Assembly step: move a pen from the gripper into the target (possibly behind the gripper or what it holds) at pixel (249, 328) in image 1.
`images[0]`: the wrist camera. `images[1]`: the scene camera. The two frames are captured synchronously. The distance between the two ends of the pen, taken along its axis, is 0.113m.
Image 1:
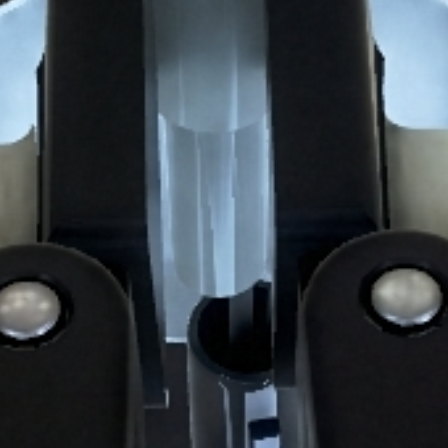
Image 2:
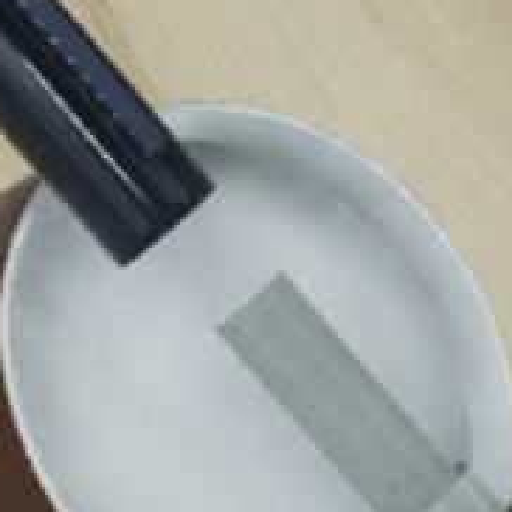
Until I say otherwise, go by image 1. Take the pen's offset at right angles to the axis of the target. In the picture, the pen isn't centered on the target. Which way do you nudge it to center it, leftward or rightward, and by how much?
Rightward, 2.9 mm
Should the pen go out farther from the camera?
No
